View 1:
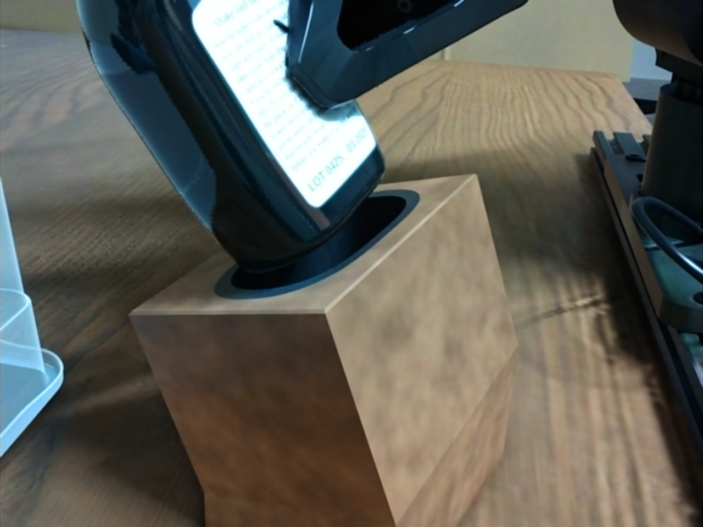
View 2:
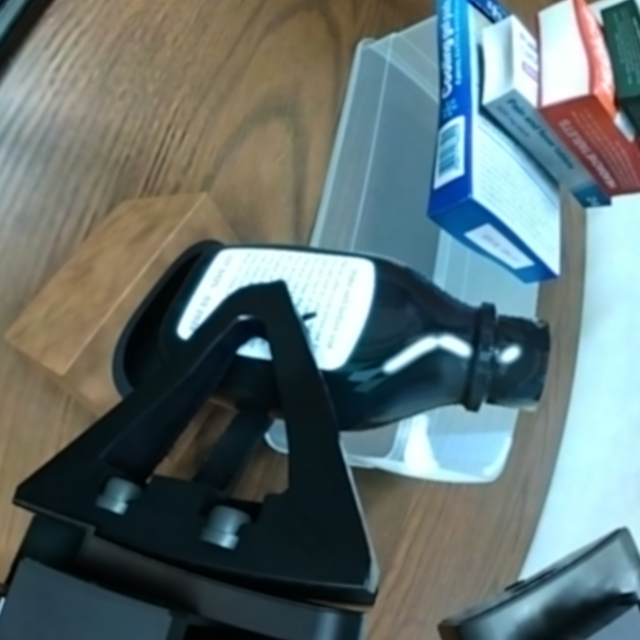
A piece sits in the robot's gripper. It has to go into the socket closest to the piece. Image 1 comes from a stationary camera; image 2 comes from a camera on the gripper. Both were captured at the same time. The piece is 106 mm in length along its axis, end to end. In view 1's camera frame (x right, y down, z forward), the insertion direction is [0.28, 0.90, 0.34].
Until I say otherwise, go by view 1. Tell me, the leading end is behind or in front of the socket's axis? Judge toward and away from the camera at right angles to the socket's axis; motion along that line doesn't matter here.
in front

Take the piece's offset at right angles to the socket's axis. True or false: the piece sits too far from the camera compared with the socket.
False

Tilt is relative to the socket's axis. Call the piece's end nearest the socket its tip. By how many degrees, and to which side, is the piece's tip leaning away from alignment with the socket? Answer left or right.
15 degrees, right

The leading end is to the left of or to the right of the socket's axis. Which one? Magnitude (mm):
right, 1.2 mm
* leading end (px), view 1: (321, 220)
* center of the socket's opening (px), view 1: (322, 238)
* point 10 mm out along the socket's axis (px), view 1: (310, 202)
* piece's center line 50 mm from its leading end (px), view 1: (206, 43)
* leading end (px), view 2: (196, 312)
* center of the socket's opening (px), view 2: (185, 326)
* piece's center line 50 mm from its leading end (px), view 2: (343, 337)
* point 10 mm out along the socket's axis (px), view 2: (205, 330)
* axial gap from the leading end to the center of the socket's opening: 6.1 mm
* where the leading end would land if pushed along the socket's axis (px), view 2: (184, 310)
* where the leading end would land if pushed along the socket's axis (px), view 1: (328, 243)
